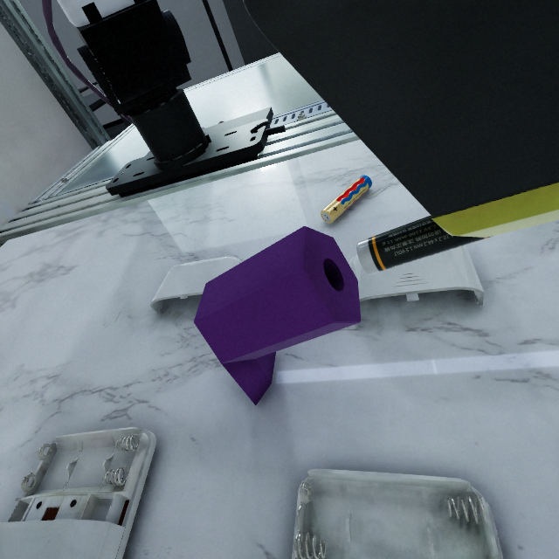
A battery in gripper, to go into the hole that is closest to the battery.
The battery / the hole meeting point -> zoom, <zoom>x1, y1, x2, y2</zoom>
<zoom>290, 140, 490, 340</zoom>
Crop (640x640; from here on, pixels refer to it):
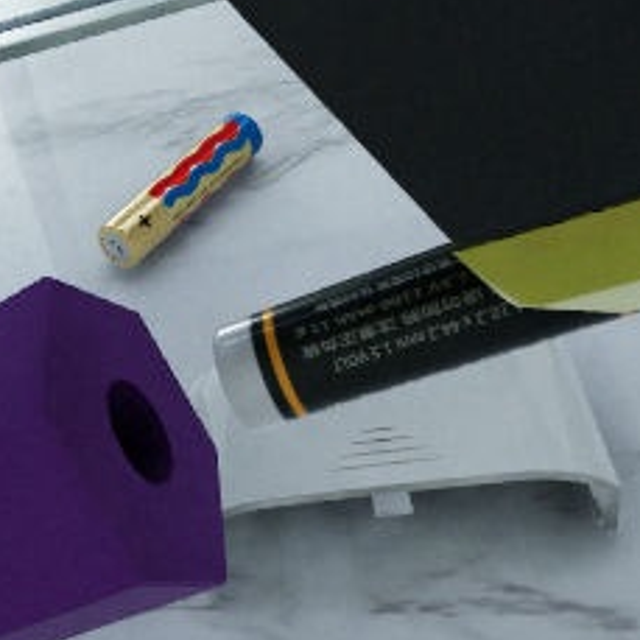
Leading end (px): (230, 381)
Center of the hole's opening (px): (141, 432)
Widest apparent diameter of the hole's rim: 117 px
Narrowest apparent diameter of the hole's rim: 48 px
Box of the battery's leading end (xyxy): [207, 328, 251, 434]
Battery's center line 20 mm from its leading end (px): (461, 303)
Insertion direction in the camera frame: [-0.75, 0.38, 0.54]
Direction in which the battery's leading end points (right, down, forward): [-0.83, 0.29, 0.47]
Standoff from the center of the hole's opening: 10.8 mm
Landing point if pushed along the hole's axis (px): (131, 427)
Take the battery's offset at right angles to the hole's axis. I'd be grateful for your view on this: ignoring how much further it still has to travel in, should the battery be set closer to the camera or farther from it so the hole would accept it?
farther
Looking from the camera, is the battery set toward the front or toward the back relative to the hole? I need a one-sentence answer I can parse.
It is set toward the front.
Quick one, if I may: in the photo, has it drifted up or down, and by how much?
Up, 0.8 mm
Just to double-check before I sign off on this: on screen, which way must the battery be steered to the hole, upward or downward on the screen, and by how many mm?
Downward, 0.8 mm
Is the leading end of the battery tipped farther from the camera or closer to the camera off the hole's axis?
Closer
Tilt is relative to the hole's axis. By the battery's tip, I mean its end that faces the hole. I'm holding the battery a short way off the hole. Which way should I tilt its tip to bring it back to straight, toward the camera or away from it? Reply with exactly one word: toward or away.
away
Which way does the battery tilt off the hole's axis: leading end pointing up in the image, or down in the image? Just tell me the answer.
Up
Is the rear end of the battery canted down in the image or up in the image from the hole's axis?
Down
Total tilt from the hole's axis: 8°
